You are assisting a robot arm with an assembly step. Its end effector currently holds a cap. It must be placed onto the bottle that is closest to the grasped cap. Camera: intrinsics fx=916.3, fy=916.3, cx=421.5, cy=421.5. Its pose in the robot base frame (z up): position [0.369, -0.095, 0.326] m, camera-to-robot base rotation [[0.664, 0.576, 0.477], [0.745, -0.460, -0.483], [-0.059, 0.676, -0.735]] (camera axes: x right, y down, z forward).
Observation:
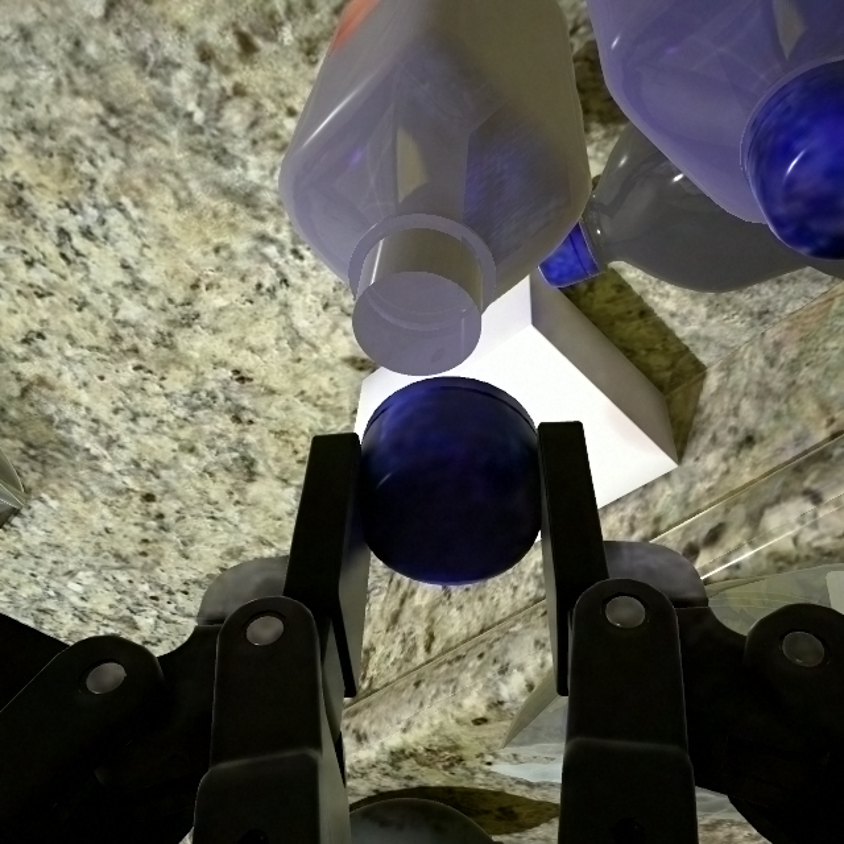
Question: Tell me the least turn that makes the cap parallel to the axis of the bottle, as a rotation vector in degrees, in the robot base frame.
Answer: [7, 6, 0]
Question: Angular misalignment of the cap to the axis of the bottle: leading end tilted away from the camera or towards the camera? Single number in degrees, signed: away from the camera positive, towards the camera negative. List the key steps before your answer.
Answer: Leading end at (450, 451)
10 mm back along its center line: (449, 487)
If it were straight, that would be at (448, 494)
The difference has a component of 6.3 px towards the camera
At about 4.19 px/mm, that's 6.3 / 4.19 = 1.5 mm
Its tail end leans asin(1.5 / 10) = 9° that way, so its leading end points away from the camera
Final answer: 9
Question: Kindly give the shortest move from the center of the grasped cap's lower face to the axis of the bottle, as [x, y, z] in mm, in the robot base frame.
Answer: [-5.5, -5.9, 0.0]
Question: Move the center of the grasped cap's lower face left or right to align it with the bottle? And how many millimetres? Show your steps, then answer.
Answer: Leading end at (450, 451), bottle at (416, 326)
Gap along the axis ≈ 35.3 mm
Pushed straight on, it lands at (456, 328)
Its miss has a component of 40.4 px right
Scale that way ≈ 4.99 px/mm
Offset = 40.4 / 4.99 = 8.1 mm
Final answer: 8.1 mm left
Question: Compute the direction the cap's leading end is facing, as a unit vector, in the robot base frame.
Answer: [0.10, -0.12, -0.99]
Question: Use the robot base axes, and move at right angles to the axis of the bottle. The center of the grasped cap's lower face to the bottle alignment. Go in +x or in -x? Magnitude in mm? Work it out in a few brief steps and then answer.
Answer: Move right ≈ -8.1 mm, along [0.70, 0.71, 0.00]
Move away from the camera ≈ 0.2 mm, along [0.71, -0.70, 0.00]
x: -8.1 × 0.7 + 0.2 × 0.71 = -5.5 mm
Final answer: 5.5 mm -x
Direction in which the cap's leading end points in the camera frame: [0.04, -0.56, 0.83]
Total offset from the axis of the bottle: 8.1 mm
